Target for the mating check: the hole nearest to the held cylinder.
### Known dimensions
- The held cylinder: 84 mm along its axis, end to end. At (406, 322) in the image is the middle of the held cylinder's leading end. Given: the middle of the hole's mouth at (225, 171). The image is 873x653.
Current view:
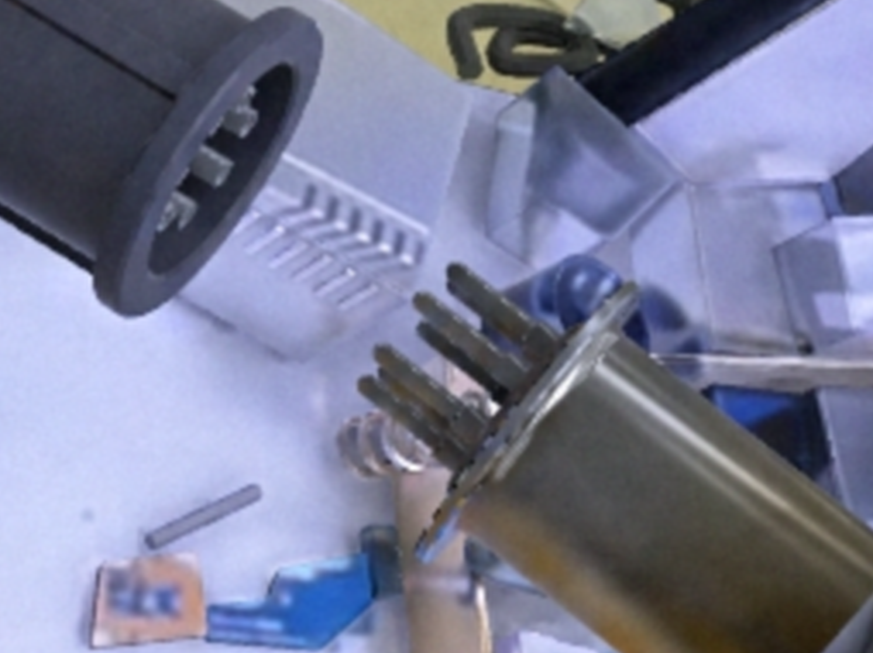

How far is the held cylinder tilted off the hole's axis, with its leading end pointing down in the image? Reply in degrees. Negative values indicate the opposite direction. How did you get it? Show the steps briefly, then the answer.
Leading end at (406, 322)
30 mm back along its center line: (688, 544)
If it were straight, that would be at (711, 511)
The difference has a component of 39.9 px down in the image
At about 12.16 px/mm, that's 39.9 / 12.16 = 3.3 mm
Its rear end leans asin(3.3 / 30) = 6° that way, so its leading end points up in the image
Final answer: -6
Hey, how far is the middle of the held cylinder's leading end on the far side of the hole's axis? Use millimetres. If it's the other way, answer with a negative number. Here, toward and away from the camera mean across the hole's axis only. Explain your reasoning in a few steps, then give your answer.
Leading end at (406, 322), hole at (225, 171)
Gap along the axis ≈ 20.4 mm
Pushed straight in, it lands at (202, 195)
Its miss has a component of 5.3 px towards the camera
Scale that way ≈ 2.95 px/mm
Offset = 5.3 / 2.95 = 1.8 mm
Final answer: -1.8
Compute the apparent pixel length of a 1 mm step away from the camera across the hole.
2.9
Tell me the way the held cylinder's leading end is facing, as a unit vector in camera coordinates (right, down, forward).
[-0.79, -0.61, 0.07]
